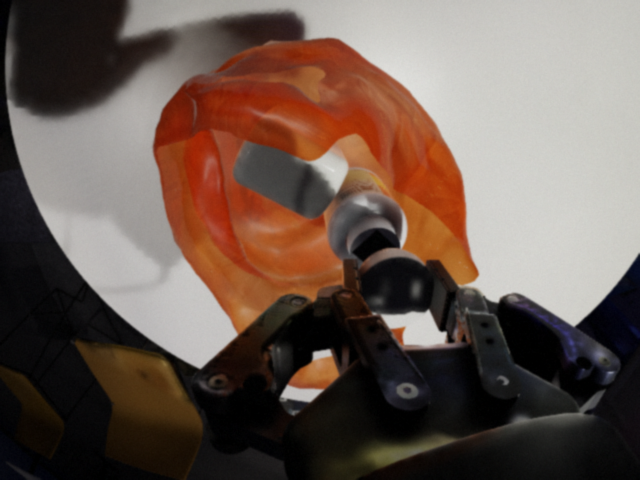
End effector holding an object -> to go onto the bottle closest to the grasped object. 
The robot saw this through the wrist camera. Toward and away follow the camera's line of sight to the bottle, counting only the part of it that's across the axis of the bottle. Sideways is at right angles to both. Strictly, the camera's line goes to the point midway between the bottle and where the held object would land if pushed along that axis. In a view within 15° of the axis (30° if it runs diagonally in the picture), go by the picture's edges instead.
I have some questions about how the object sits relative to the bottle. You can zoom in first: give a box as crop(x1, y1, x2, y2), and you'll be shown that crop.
crop(300, 200, 450, 350)
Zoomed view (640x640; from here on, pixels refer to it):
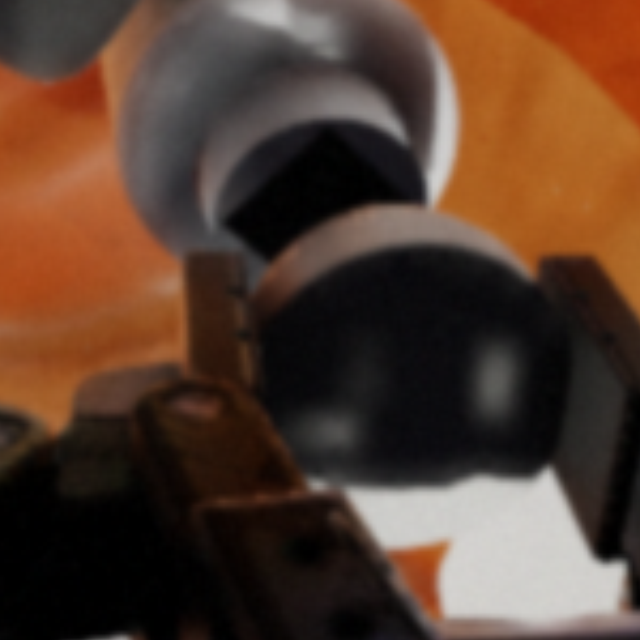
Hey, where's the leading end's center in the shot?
[386, 343]
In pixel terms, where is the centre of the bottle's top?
[322, 218]
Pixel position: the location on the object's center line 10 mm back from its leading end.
[400, 379]
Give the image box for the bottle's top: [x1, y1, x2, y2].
[212, 117, 428, 310]
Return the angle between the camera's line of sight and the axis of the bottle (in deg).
33
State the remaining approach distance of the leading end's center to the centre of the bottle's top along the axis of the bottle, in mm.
32.3 mm
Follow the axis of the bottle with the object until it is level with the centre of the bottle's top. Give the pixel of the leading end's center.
[332, 212]
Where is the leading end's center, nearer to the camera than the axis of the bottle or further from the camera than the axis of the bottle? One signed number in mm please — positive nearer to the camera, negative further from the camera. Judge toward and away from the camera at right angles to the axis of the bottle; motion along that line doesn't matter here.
0.1
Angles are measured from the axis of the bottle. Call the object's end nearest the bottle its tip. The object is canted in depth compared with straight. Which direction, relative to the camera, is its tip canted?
Away from the camera
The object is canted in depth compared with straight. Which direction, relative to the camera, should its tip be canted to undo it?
Toward the camera
